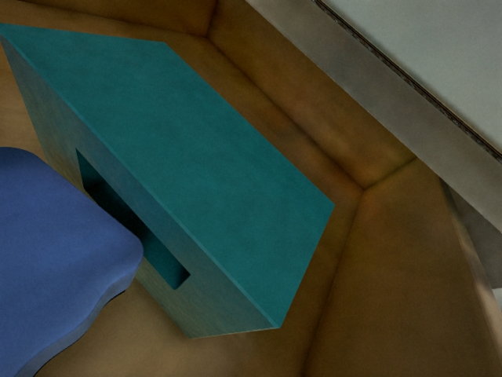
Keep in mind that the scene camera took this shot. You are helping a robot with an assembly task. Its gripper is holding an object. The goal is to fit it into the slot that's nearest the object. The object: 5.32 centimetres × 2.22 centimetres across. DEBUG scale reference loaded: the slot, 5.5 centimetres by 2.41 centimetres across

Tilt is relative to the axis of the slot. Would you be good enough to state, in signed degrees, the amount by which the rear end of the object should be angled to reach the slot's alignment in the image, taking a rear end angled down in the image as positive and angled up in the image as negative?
-5.1°

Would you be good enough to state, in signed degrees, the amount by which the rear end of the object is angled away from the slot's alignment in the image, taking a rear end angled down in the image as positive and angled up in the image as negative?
+5.1°

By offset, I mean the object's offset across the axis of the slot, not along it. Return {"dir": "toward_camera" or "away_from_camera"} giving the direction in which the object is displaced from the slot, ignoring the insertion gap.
{"dir": "away_from_camera"}

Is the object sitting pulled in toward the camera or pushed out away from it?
Pushed out away from the camera, 6.0 mm.

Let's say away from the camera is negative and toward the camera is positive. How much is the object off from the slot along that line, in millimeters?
-6.0 mm

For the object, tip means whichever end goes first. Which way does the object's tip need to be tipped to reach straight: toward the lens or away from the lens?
Toward the lens, by 9.2°.

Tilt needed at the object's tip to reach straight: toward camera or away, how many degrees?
Toward, 9.2°

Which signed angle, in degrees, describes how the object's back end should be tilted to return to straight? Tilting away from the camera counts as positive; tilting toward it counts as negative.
+9.2°

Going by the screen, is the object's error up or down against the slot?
The error is up on the screen.

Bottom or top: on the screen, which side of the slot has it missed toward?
top
